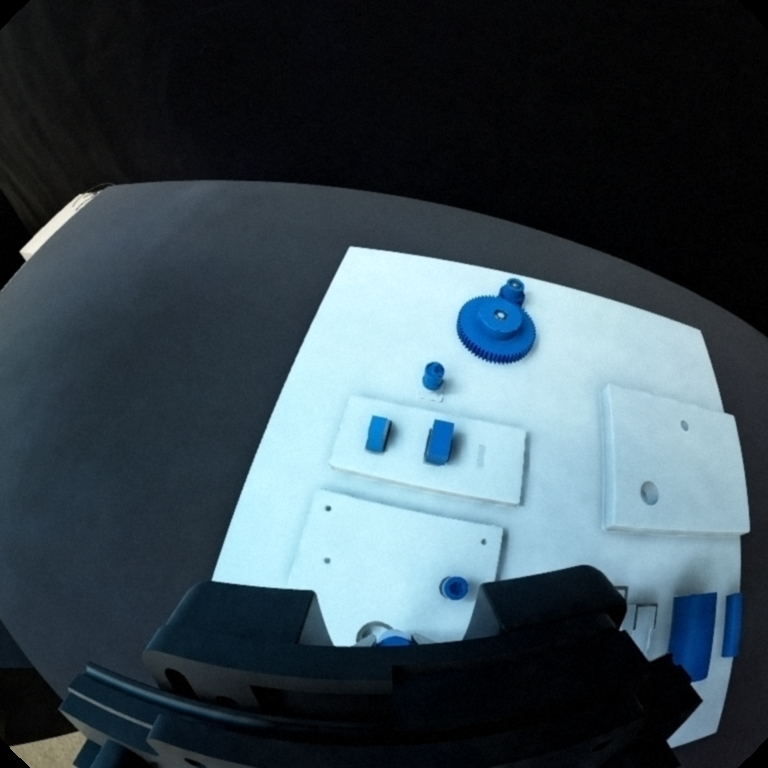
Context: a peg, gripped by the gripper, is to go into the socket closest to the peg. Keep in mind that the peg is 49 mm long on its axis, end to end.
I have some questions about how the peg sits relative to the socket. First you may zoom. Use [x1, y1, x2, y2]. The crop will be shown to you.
[310, 580, 440, 710]
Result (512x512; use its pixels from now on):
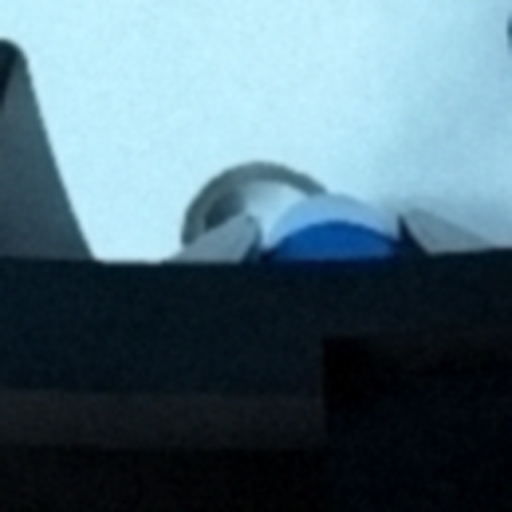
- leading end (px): (330, 251)
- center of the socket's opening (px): (263, 239)
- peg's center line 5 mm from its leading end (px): (330, 255)
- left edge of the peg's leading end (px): (266, 251)
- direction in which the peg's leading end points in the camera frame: [0.02, 0.58, 0.81]
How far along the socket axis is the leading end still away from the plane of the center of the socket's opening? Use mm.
Hard to tell from nearly end-on: about 7 to 29 mm. A look from the side would help.
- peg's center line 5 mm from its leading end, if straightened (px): (330, 258)
